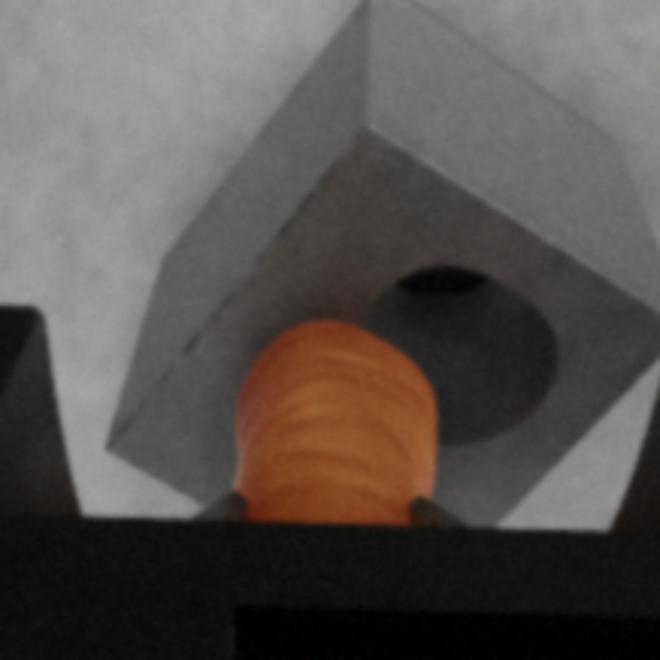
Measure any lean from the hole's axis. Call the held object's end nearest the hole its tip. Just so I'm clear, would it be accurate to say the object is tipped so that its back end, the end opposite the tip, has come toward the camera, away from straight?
Yes

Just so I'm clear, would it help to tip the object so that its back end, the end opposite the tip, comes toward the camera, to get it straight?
No

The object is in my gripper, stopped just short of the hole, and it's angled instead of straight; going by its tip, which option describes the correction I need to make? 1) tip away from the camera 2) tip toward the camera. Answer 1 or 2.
2

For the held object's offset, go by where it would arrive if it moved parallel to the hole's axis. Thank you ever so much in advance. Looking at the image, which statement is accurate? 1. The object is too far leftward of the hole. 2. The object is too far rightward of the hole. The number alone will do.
1

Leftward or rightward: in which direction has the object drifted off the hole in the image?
Leftward

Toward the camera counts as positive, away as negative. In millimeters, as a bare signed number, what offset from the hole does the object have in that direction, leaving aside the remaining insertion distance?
-8.3
